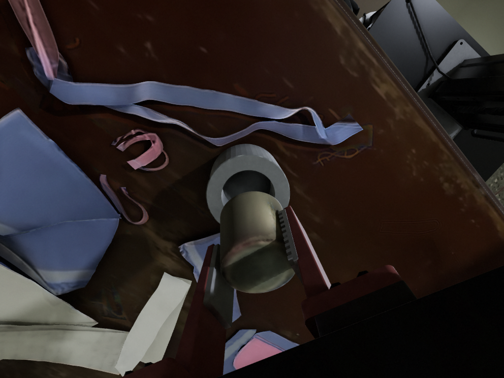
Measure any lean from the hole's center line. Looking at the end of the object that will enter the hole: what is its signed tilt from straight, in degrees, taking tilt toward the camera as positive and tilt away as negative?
13.3°
